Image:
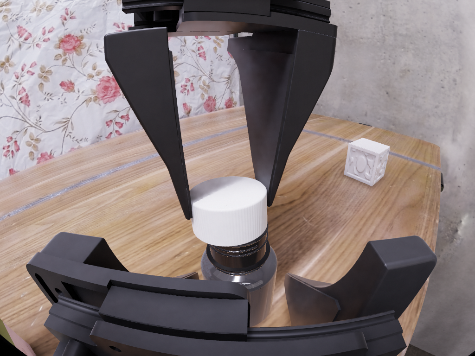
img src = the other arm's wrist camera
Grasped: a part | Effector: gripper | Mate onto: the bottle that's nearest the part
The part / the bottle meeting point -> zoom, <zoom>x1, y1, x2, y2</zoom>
<zoom>140, 150, 290, 300</zoom>
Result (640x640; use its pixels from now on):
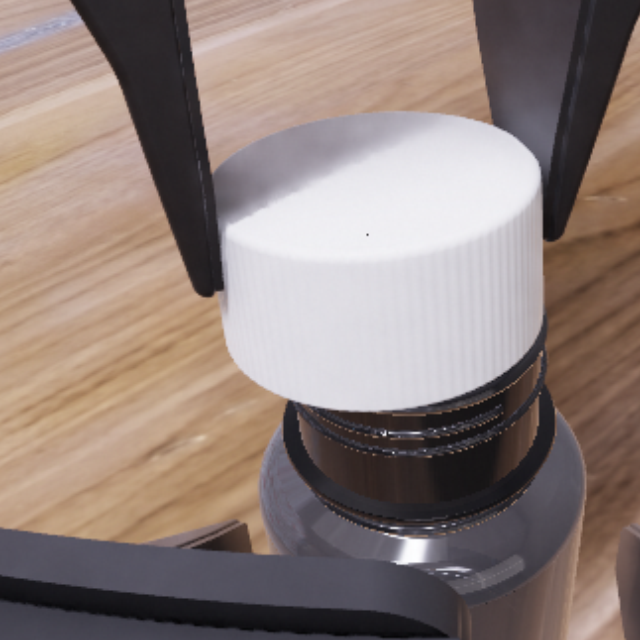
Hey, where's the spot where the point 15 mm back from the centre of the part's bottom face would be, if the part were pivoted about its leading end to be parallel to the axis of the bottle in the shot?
(376, 206)
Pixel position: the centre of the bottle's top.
(413, 313)
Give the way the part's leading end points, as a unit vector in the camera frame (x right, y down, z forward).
[0.06, 0.93, 0.36]
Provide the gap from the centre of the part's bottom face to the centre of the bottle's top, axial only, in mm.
4.0 mm
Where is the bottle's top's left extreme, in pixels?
(279, 320)
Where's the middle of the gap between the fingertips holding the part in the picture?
(364, 238)
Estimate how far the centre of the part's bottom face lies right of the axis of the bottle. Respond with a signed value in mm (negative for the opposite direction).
-3.6
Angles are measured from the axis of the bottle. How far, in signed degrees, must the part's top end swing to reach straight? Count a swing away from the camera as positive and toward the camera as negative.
-6°
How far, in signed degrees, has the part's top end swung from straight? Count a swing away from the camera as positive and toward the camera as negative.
+6°
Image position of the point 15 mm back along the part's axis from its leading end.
(372, 199)
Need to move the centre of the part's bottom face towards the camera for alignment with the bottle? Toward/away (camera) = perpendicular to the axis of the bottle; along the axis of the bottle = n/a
No
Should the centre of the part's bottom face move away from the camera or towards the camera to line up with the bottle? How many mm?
Away, 4.9 mm
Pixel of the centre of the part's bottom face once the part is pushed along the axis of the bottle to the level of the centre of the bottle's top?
(385, 340)
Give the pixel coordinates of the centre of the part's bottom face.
(383, 314)
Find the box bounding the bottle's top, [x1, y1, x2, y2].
[281, 239, 547, 405]
